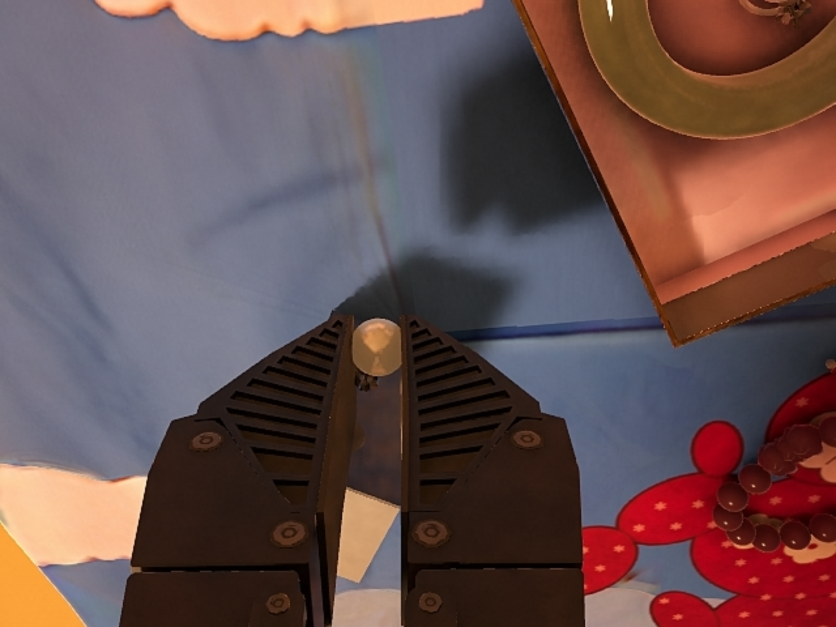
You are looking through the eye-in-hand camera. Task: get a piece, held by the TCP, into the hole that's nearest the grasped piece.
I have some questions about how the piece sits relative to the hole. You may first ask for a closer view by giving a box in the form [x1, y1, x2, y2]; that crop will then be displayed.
[200, 280, 480, 560]
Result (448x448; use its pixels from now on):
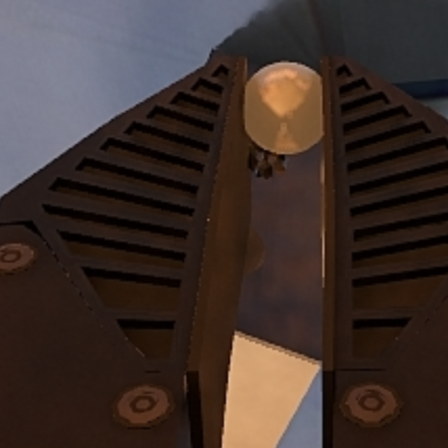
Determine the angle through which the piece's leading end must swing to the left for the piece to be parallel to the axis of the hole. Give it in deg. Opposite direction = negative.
1
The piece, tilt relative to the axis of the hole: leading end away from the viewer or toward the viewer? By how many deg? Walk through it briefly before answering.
If it were straight, the piece would be seen about 51° from end-on
It's seen about 46° from end-on
Its rear end leans 51 - 46 = 5° toward the viewer, so its leading end points away from the viewer
Answer: 5° away
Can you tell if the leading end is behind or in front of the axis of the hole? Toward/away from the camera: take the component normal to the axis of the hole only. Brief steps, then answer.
Leading end at [257, 176], hole at [225, 243]
Gap along the axis ≈ 19.4 mm
Pushed straight in, it lands at [220, 260]
Its miss has a component of 17.1 px toward the viewer
Scale that way ≈ 4.26 px/mm
Offset = 17.1 / 4.26 = 4.0 mm
Answer: In front
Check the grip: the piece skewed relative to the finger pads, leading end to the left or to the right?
Left
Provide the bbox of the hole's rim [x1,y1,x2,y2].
[184, 213, 265, 275]
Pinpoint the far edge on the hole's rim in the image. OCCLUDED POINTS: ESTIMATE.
[236, 217]
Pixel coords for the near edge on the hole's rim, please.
[213, 271]
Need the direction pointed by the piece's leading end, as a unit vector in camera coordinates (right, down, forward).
[-0.33, 0.74, 0.59]
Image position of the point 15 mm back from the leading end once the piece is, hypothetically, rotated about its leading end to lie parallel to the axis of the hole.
[289, 103]
